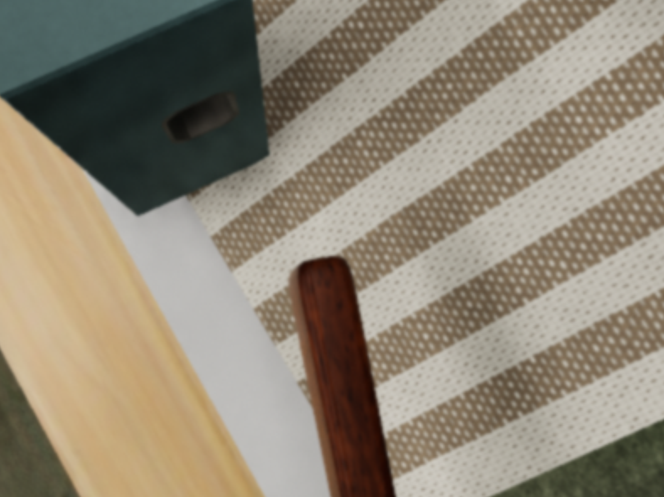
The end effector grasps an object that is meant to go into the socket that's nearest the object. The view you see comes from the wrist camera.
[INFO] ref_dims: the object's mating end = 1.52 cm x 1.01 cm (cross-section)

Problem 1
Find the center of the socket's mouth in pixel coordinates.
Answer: (201, 118)
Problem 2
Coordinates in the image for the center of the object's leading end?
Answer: (315, 258)
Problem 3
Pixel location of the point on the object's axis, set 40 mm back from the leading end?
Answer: (357, 476)
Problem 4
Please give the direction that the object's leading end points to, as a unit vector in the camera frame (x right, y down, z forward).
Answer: [-0.19, -0.98, 0.05]
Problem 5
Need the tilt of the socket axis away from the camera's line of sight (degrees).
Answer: 73°
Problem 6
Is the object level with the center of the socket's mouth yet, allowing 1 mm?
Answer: no
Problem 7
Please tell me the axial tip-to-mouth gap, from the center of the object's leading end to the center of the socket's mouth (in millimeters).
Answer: 34.1 mm
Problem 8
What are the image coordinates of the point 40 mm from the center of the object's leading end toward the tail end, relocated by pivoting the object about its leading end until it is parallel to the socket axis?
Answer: (408, 459)
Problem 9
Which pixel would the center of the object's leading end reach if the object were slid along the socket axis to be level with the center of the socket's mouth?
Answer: (237, 89)
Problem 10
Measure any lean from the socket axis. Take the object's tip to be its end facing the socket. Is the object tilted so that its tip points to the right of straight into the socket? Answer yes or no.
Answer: yes
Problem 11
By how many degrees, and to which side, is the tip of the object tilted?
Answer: 14° to the right
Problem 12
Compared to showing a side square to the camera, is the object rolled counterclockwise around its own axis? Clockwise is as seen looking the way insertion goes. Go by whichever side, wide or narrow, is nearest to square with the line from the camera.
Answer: no
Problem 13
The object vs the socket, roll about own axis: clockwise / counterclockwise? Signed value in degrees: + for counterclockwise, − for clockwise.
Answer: -9
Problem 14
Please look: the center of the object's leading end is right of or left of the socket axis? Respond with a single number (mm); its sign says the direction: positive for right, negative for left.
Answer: +8.3
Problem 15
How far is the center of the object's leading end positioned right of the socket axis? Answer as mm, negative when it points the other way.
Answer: +8.3
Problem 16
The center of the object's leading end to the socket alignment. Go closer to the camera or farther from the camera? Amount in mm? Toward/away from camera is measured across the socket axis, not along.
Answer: farther, 6.9 mm
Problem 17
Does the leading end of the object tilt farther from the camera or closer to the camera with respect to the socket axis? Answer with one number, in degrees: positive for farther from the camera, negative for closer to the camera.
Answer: 0
